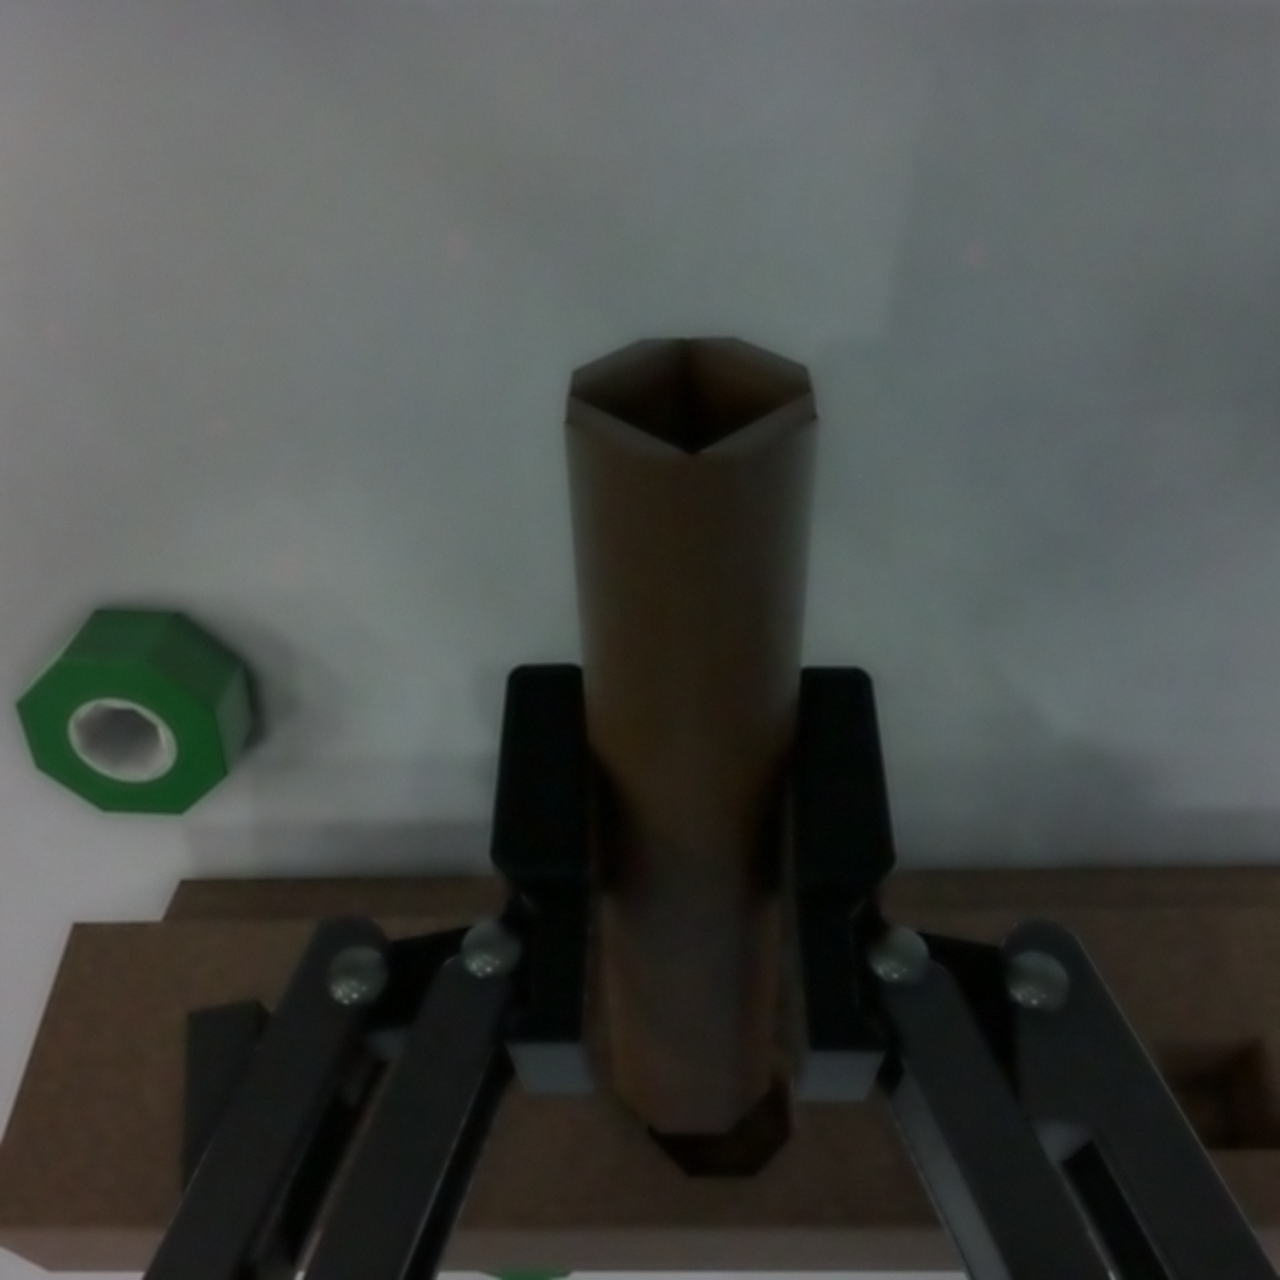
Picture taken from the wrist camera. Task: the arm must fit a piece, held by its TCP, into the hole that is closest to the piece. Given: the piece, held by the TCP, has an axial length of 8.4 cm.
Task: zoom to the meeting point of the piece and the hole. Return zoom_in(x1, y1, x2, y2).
zoom_in(410, 630, 1060, 1280)
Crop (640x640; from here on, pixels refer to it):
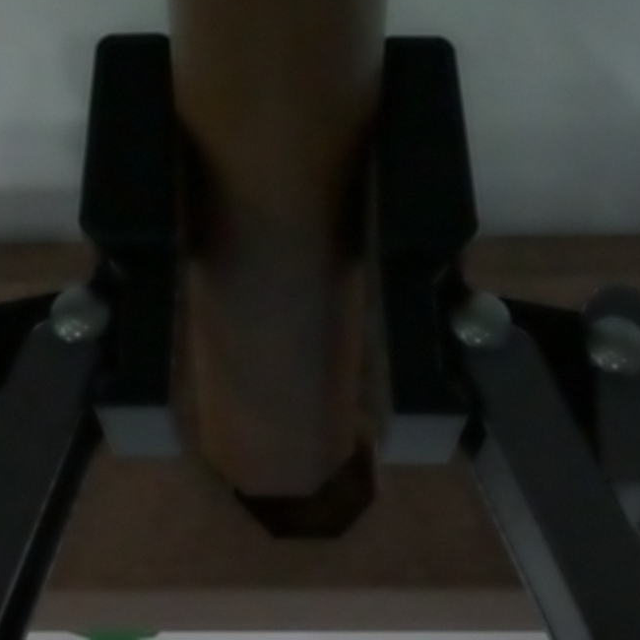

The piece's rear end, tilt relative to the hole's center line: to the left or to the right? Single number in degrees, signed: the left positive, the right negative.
0

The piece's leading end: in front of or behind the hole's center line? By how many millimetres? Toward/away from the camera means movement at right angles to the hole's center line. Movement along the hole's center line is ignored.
Behind, 2 mm

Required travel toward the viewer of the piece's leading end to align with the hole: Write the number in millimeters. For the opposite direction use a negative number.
2

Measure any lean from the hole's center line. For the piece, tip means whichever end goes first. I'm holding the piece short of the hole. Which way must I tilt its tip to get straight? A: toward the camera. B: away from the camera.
B
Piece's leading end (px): [276, 426]
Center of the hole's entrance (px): [304, 458]
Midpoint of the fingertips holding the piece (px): [275, 88]
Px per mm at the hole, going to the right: 8.6
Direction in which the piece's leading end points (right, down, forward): [0.03, 0.77, 0.64]
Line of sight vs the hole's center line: 18°
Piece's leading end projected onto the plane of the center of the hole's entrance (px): [277, 442]
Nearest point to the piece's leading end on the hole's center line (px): [304, 442]
